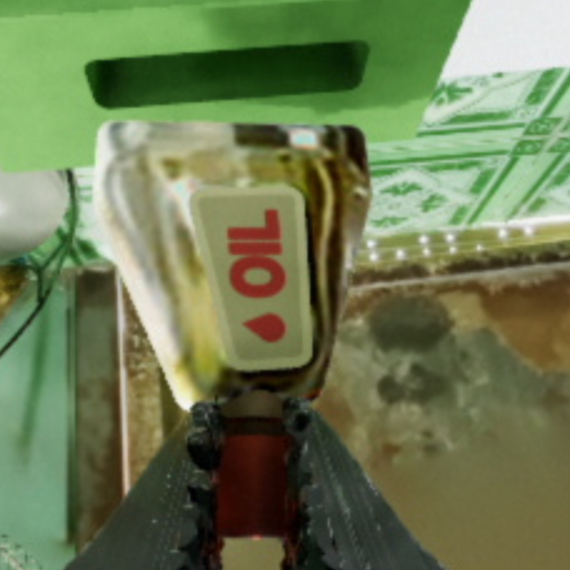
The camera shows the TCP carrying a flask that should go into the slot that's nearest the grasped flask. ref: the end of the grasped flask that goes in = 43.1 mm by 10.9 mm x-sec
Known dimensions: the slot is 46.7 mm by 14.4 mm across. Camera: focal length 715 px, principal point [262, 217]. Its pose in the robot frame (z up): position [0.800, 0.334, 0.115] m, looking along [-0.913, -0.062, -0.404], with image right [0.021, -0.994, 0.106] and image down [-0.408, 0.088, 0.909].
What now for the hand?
Turn the flask 9 degrees counterclockwise, as seen from its tail end. Then push it straight in.
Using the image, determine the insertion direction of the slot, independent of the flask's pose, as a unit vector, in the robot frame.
[0.00, 0.00, -1.00]
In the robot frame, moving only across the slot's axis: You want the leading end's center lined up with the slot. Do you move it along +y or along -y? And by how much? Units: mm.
0.5 mm -y
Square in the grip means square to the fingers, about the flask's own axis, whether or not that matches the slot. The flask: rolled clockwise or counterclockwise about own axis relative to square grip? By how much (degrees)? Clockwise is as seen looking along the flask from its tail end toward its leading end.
9 degrees clockwise
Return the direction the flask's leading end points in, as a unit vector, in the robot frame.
[-0.01, -0.01, -1.00]
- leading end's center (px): [232, 135]
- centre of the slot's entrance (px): [229, 76]
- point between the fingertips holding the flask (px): [252, 441]
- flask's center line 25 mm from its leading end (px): [244, 279]
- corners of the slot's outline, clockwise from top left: [80, 60], [372, 38], [359, 89], [97, 110]
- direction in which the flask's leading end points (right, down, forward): [-0.09, -0.91, 0.41]
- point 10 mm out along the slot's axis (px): [234, 127]
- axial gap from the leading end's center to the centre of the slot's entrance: 11.2 mm
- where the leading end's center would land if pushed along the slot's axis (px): [226, 78]
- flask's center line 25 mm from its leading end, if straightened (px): [246, 280]
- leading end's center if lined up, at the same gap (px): [235, 133]
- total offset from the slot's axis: 0.8 mm
